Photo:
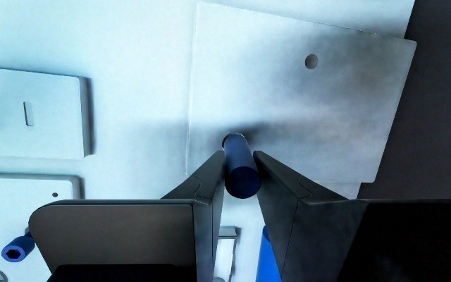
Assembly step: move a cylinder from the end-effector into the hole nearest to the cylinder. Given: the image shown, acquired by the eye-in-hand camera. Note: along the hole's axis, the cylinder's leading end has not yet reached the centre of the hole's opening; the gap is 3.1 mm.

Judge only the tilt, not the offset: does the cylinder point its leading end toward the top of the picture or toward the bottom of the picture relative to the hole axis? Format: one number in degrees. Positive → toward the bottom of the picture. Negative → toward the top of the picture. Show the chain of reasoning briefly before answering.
Leading end at (235, 145)
30 mm back along its center line: (239, 164)
If it were straight, that would be at (247, 161)
The difference has a component of 3.1 px toward the bottom of the picture
At about 1.82 px/mm, that's 3.1 / 1.82 = 1.7 mm
Its rear end leans asin(1.7 / 30) = 3° that way, so its leading end points toward the top of the picture
So: -3
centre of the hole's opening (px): (234, 144)
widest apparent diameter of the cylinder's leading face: 24 px
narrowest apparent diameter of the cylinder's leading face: 22 px
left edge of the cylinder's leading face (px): (223, 145)
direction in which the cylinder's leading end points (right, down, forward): [-0.02, -0.31, 0.95]
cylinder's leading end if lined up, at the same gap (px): (235, 146)
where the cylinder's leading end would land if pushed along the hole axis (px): (234, 144)
